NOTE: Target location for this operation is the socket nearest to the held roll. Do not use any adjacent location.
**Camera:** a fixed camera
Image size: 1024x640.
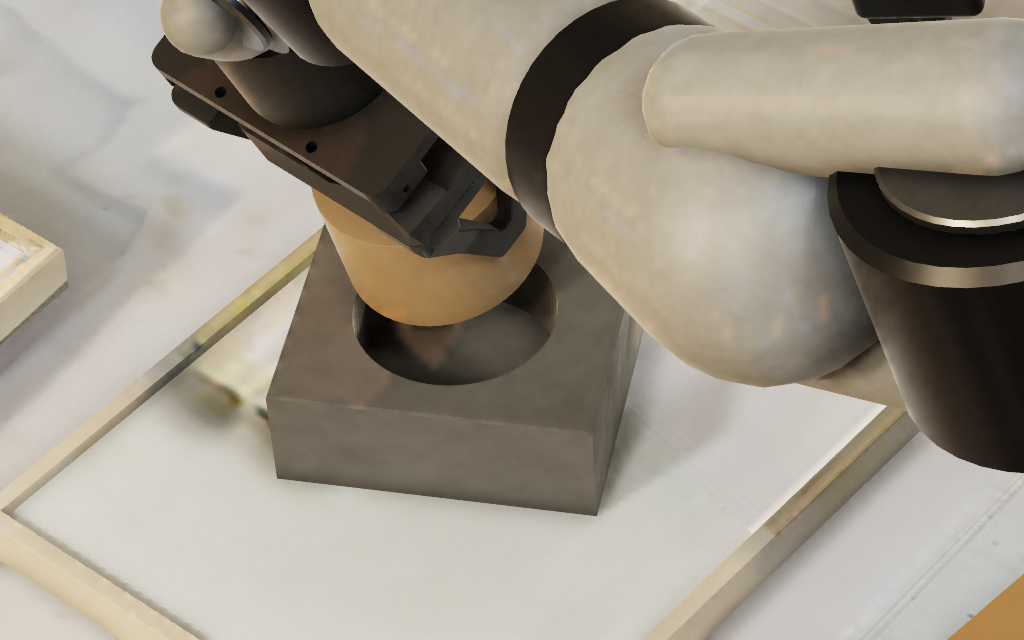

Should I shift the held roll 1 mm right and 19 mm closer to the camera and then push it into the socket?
Not yet. Tilt the held roll's top 10° right and 9° farther from the camera, pivoting on its leading end. Then make that move, and slide it straight in.
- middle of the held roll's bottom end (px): (445, 243)
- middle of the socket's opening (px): (454, 310)
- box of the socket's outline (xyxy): [352, 238, 557, 385]
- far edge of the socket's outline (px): (448, 238)
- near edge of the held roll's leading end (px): (455, 324)
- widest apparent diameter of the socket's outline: 206 px
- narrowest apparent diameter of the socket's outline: 146 px
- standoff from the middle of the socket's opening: 13 mm
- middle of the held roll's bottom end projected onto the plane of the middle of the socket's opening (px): (447, 270)
